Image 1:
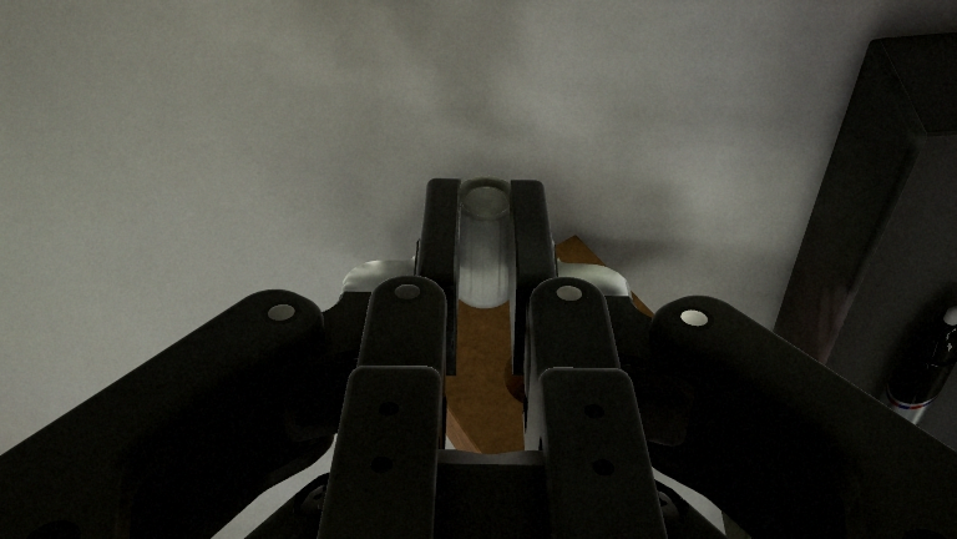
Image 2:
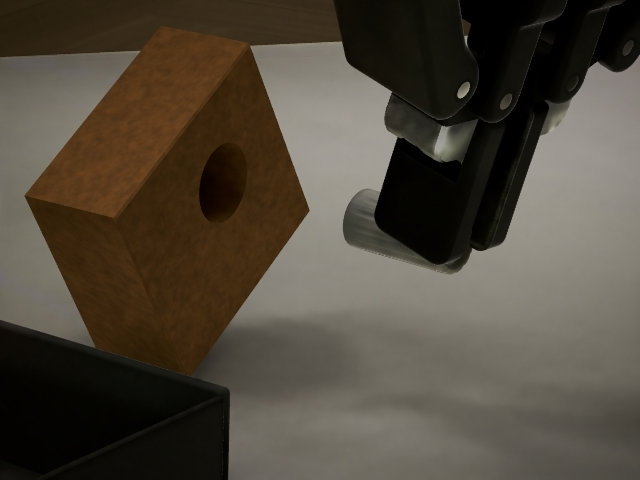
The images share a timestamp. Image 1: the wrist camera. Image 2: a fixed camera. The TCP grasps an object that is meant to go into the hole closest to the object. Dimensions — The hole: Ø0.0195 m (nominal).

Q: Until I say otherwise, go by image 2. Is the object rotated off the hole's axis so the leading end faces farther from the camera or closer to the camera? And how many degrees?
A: 6° farther
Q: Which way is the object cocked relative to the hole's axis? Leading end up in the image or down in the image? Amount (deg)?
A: 3° up
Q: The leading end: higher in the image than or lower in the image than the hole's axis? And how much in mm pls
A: 0.6 mm lower
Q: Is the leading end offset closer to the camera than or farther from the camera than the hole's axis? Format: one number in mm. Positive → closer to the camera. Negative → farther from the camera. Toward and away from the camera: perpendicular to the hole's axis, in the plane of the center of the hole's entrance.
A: -12.4
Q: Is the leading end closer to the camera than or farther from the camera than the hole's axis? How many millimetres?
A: 12.4 mm farther
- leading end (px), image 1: [484, 284]
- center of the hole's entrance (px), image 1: [542, 373]
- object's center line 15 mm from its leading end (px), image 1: [485, 240]
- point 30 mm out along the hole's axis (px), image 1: [535, 301]
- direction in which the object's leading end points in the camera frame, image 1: [-0.01, 0.65, 0.76]
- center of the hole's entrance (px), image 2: [223, 183]
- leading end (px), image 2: [361, 217]
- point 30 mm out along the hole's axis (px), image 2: [330, 208]
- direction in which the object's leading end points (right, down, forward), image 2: [-0.77, -0.24, 0.60]
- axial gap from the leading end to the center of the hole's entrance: 31.5 mm
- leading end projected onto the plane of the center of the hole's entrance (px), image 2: [250, 191]
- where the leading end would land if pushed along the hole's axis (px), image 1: [496, 360]
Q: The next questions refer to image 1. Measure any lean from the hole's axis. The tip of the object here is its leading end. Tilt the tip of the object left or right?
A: Right
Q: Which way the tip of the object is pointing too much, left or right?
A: It points too much to the left.
